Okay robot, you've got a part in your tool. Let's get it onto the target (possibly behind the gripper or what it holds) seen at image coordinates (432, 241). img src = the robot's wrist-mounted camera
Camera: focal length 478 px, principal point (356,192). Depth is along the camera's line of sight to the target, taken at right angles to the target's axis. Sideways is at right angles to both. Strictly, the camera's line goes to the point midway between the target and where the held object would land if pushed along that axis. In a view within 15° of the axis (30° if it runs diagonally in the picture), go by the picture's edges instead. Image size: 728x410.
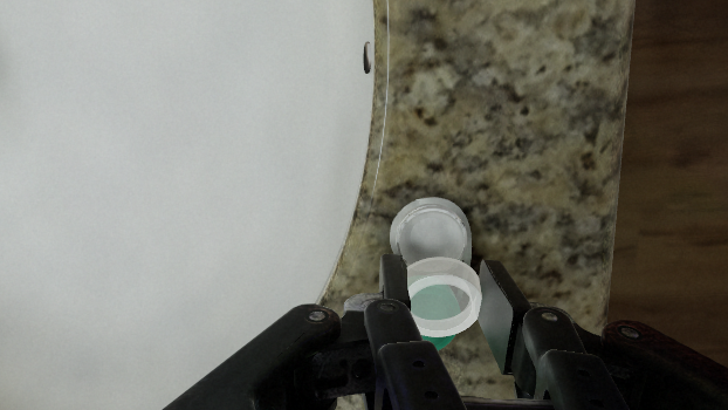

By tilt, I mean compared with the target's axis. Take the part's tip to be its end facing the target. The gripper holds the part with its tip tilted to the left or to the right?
The tip is tilted to the right.
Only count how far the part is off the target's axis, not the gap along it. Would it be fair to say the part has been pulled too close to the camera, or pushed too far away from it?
pushed
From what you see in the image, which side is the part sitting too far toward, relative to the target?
The left
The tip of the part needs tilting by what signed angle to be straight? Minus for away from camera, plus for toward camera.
-13°
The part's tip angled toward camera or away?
toward
